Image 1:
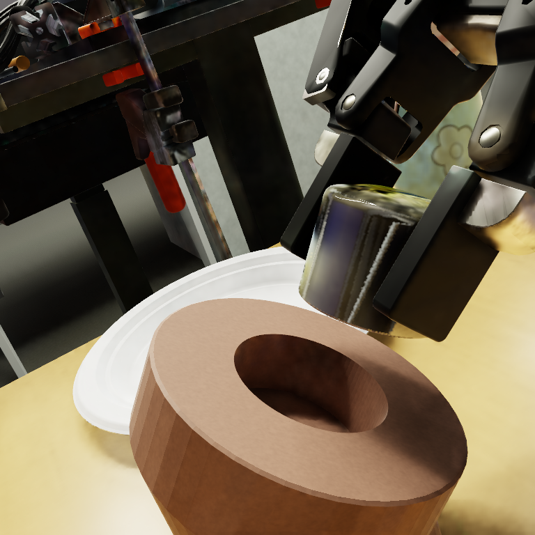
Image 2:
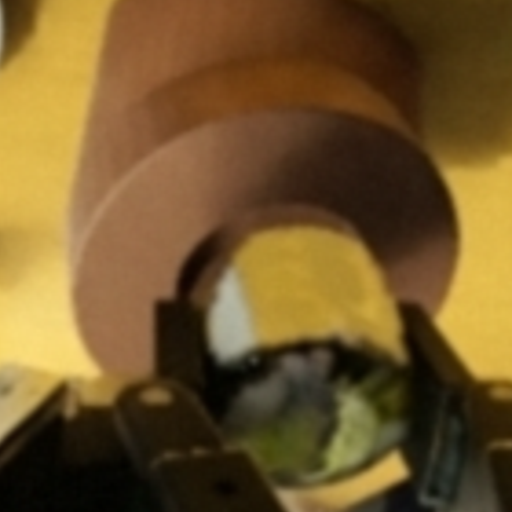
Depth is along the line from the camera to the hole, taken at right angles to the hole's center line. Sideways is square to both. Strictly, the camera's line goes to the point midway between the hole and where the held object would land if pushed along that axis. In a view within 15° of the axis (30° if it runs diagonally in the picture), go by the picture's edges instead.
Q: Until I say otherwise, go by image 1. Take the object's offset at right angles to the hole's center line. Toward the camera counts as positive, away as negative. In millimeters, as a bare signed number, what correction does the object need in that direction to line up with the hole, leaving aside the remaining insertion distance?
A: 10.1

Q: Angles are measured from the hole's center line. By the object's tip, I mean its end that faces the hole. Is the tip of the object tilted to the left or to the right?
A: The tip is tilted to the right.

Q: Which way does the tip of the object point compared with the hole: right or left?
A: Right

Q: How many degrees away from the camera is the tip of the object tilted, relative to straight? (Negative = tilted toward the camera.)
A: -5°

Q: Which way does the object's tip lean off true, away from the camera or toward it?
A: Toward

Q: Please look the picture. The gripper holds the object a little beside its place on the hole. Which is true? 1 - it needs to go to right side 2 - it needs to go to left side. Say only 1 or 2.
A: 2
